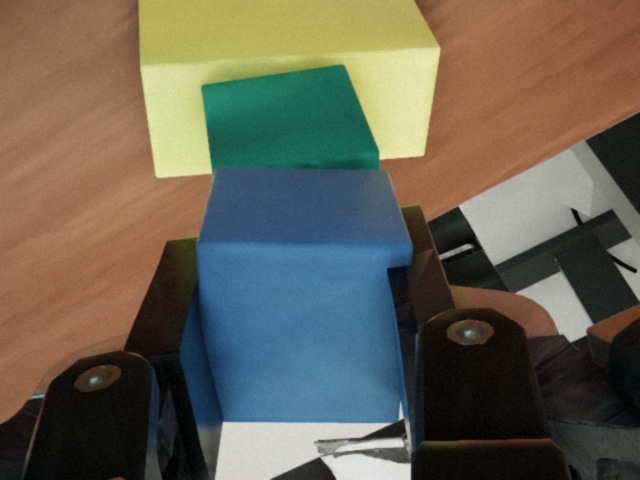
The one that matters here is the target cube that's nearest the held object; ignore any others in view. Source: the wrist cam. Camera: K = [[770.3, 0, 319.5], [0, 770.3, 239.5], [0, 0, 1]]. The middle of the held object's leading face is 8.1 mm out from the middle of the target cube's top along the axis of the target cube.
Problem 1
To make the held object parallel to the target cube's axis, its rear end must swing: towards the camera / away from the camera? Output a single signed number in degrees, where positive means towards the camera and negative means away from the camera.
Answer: -19

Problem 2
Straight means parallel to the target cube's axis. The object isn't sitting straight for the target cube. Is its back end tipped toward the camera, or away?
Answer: Toward

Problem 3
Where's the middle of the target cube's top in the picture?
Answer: (303, 225)

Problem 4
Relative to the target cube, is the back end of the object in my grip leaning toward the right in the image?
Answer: No

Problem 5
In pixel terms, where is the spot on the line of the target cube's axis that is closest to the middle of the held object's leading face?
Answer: (311, 255)

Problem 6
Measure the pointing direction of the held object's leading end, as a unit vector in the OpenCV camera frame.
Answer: [-0.03, -0.43, 0.90]

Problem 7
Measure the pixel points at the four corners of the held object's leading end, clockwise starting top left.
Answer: (214, 165), (389, 168), (378, 322), (220, 321)

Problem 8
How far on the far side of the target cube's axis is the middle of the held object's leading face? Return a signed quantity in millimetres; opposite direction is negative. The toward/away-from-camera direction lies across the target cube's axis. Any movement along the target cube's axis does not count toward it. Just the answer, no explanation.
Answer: -2.3

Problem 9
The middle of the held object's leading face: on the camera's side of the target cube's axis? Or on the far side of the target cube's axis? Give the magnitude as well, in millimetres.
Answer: 2.3 mm to the camera's side

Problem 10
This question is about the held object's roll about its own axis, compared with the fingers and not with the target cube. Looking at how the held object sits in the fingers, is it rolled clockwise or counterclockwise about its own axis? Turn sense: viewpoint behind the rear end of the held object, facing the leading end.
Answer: Clockwise

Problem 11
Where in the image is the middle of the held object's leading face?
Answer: (301, 248)

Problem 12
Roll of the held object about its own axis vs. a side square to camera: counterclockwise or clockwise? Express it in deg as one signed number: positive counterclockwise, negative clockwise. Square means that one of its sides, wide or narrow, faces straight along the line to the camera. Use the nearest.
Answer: -2

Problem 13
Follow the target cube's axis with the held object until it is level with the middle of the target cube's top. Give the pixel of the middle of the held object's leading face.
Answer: (293, 217)

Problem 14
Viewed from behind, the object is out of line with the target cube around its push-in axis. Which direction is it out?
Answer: Clockwise

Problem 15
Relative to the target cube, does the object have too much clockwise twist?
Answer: Yes.
